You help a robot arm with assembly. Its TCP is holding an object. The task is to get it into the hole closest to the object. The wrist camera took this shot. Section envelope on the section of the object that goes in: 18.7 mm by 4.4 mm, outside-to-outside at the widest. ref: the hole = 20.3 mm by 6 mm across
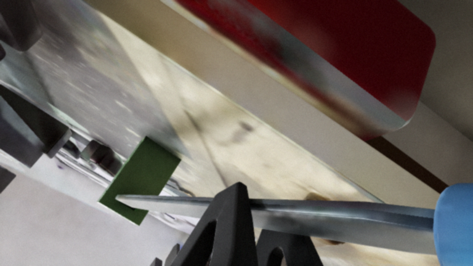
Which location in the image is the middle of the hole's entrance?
(128, 203)

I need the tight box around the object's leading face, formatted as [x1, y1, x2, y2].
[114, 194, 135, 208]

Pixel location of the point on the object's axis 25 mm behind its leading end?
(132, 201)

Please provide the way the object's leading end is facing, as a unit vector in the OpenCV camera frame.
[-0.53, 0.15, 0.83]

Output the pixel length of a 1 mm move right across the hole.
1.2

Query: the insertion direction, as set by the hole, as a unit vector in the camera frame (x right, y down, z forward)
[-0.45, 0.19, 0.87]

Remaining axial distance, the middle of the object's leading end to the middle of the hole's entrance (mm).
Can't tell exactly when looking along the axis: roughly 1 to 33 mm. A side view would settle it.

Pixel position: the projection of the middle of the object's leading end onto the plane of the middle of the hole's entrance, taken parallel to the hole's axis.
(124, 201)

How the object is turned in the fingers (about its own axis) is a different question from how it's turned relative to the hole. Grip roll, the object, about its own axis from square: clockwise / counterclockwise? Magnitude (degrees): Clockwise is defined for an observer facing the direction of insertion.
0°

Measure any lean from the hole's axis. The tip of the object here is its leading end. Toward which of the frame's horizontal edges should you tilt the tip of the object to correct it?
Toward the bottom edge

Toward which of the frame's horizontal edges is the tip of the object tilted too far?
Toward the top edge

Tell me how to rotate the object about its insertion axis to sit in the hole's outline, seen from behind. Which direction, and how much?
Clockwise, 5 degrees

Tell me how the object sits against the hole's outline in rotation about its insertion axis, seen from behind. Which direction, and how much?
Counterclockwise, 5 degrees

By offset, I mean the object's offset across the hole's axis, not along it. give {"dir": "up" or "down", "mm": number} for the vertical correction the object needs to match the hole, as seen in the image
{"dir": "down", "mm": 2}

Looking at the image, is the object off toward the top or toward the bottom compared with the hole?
It's off toward the top of the image.
